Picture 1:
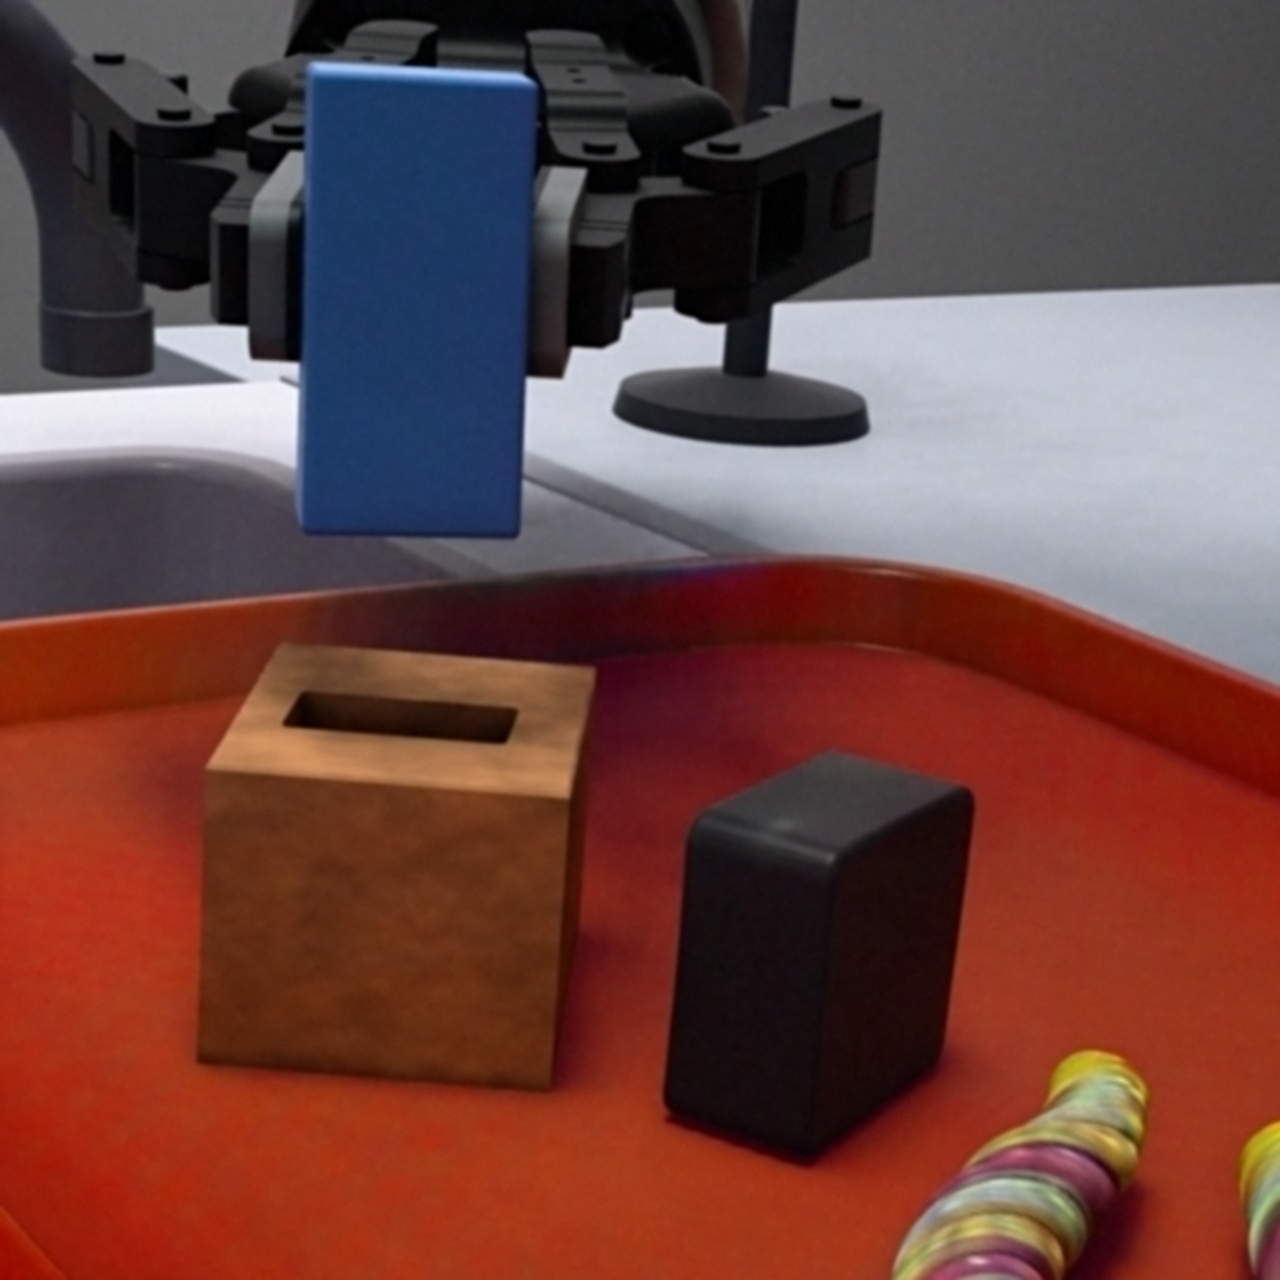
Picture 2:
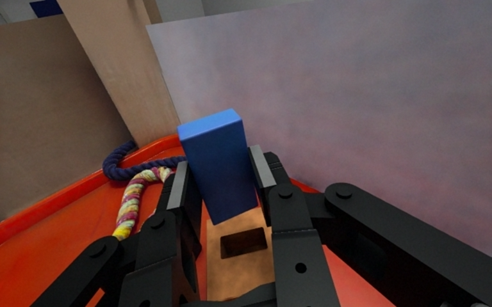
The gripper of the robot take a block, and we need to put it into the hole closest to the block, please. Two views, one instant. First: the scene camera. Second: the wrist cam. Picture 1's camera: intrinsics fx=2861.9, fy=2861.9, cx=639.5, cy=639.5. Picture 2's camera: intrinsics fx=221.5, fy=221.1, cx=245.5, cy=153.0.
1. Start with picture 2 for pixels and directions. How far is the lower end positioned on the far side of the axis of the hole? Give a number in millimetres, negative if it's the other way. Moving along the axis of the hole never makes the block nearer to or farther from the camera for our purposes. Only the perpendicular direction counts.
5.6
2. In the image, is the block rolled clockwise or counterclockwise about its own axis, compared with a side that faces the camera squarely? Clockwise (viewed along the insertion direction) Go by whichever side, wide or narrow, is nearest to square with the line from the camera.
counterclockwise
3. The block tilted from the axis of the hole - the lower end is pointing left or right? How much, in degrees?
0 deg
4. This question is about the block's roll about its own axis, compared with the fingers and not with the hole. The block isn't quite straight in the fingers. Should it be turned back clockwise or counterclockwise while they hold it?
It should be turned back clockwise, 13 degrees.
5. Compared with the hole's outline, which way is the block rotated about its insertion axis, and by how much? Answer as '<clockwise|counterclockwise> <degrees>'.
counterclockwise 14
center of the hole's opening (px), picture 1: (402, 717)
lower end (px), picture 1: (407, 525)
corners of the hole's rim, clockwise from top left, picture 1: (300, 690), (519, 708), (508, 745), (280, 726)
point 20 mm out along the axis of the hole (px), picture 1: (408, 580)
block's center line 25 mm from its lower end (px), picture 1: (415, 344)
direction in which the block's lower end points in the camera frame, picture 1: [-0.07, 0.96, 0.28]
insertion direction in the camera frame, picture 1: [-0.07, 0.96, 0.28]
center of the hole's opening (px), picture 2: (243, 242)
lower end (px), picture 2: (233, 207)
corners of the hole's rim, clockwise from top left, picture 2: (219, 236), (263, 226), (268, 248), (220, 259)
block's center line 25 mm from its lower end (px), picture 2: (224, 178)
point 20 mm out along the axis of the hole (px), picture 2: (237, 224)
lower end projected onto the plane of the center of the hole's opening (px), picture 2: (241, 235)
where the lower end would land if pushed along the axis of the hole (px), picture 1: (397, 729)
